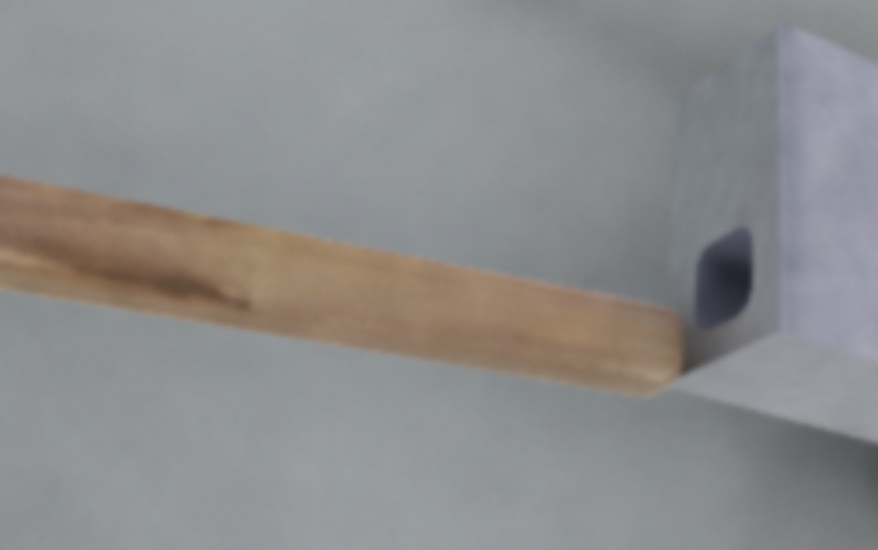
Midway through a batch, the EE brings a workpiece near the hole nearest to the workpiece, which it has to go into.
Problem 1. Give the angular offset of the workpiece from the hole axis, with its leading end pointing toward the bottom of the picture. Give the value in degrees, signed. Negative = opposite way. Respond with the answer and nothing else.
-5
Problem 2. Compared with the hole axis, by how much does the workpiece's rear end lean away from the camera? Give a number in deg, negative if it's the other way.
8
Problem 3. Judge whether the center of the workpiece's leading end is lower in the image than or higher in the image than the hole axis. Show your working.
Leading end at (672, 355), hole at (723, 279)
Gap along the axis ≈ 1.1 mm
Pushed straight in, it lands at (682, 357)
Its miss has a component of 87.3 px toward the bottom of the picture
Scale that way ≈ 11.15 px/mm
Offset = 87.3 / 11.15 = 7.8 mm
=> lower
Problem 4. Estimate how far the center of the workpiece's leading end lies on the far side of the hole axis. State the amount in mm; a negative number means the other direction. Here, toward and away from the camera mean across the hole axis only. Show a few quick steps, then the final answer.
Leading end at (672, 355), hole at (723, 279)
Gap along the axis ≈ 1.1 mm
Pushed straight in, it lands at (682, 357)
Its miss has a component of 16.7 px further from the camera
Scale that way ≈ 5.96 px/mm
Offset = 16.7 / 5.96 = 2.8 mm
=> 2.8
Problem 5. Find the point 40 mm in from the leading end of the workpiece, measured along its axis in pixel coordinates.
(218, 272)
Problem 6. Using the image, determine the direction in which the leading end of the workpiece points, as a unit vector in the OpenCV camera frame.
[0.89, 0.22, 0.39]
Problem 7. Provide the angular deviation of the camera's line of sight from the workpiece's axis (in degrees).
67°
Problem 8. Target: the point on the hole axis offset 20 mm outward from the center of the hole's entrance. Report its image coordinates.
(530, 216)
